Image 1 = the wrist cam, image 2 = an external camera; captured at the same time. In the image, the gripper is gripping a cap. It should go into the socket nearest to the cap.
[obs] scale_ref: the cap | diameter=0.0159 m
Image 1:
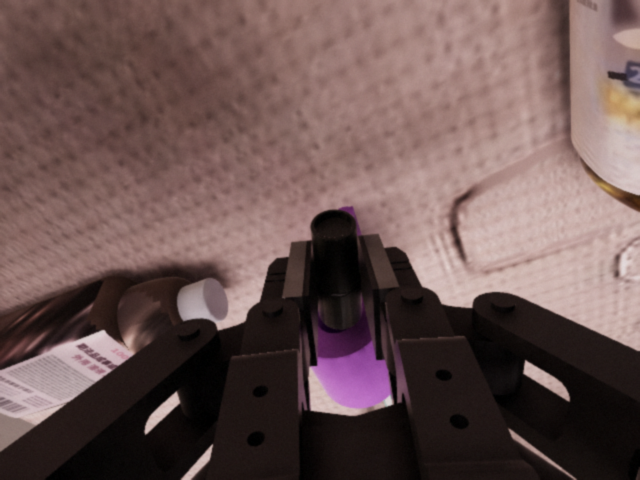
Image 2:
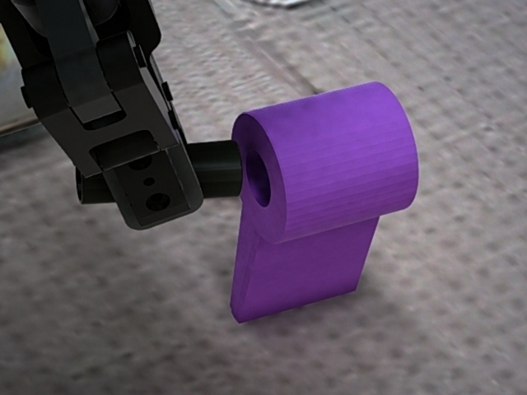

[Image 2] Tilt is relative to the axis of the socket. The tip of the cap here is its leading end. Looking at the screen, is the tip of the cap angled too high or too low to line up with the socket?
Too low
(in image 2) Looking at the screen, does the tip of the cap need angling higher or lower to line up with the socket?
Higher
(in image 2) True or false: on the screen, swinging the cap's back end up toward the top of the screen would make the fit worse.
True
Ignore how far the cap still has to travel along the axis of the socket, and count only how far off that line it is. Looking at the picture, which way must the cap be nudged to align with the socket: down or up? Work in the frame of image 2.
Down
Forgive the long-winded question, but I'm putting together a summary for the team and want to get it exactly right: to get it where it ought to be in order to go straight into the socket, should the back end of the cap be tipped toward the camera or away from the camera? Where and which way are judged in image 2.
Toward
